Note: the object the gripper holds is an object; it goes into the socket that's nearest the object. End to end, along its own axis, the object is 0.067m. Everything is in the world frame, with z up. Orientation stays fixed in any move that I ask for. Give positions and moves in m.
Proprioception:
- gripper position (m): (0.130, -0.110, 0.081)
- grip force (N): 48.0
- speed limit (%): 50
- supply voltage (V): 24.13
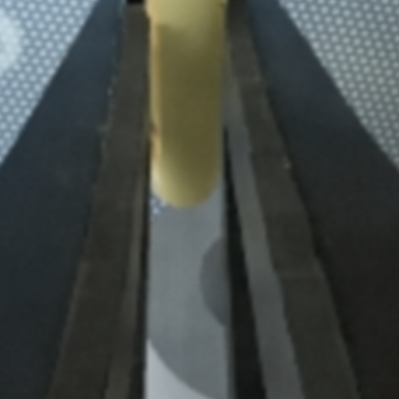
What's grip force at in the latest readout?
48.0 N
